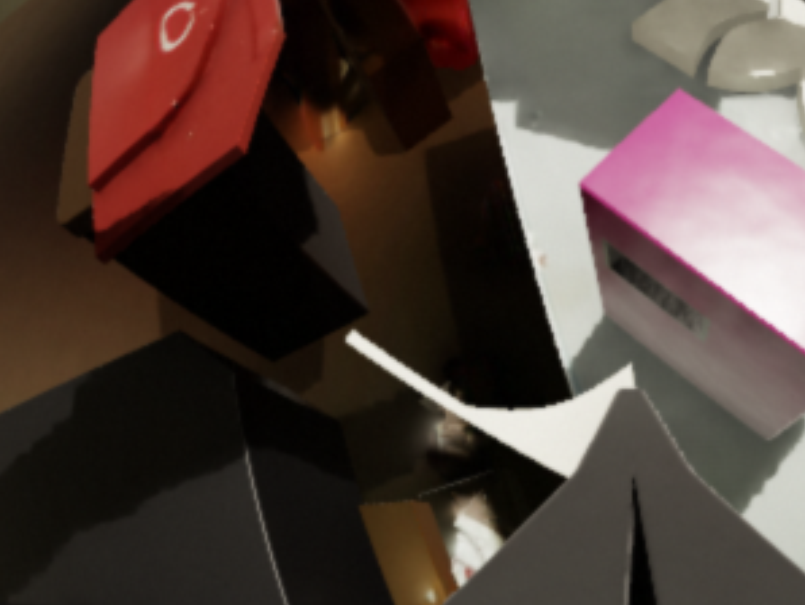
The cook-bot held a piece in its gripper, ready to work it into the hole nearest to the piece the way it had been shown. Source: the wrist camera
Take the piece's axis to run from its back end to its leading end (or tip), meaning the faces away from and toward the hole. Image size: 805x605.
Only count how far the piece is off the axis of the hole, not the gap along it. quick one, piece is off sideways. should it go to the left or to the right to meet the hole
to the left
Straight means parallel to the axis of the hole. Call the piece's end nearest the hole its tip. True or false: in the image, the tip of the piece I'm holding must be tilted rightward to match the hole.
True
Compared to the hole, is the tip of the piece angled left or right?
Left.
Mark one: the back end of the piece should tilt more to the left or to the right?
left
